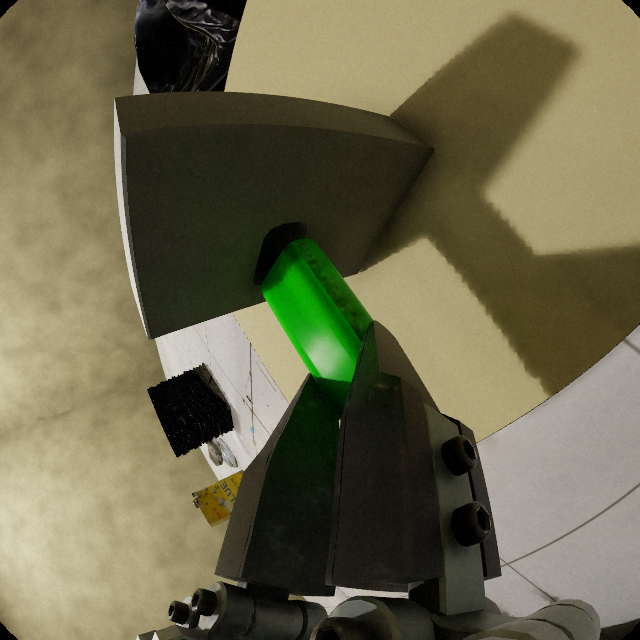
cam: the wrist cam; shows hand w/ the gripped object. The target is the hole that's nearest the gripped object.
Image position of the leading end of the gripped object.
(286, 266)
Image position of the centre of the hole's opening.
(279, 255)
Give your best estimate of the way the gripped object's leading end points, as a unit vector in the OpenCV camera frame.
[-0.54, -0.80, 0.28]
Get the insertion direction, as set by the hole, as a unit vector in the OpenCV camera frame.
[-0.54, -0.78, 0.33]
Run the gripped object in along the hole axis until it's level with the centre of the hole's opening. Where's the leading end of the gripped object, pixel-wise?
(281, 259)
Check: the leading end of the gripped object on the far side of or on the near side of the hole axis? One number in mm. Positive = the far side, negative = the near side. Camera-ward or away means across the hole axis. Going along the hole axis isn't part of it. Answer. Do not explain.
+2
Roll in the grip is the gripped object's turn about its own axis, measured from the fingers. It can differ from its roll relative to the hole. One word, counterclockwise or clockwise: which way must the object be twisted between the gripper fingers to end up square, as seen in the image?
clockwise
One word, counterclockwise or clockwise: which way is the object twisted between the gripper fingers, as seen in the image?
counterclockwise
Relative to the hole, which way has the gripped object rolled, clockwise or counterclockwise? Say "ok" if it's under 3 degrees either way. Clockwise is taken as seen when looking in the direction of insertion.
Clockwise
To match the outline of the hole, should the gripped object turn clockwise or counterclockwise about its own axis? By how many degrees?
Counterclockwise, 12.6 degrees
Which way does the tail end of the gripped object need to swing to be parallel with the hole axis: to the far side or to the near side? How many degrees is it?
Near side, 3.0 degrees
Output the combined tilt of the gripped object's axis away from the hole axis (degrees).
3.2 degrees
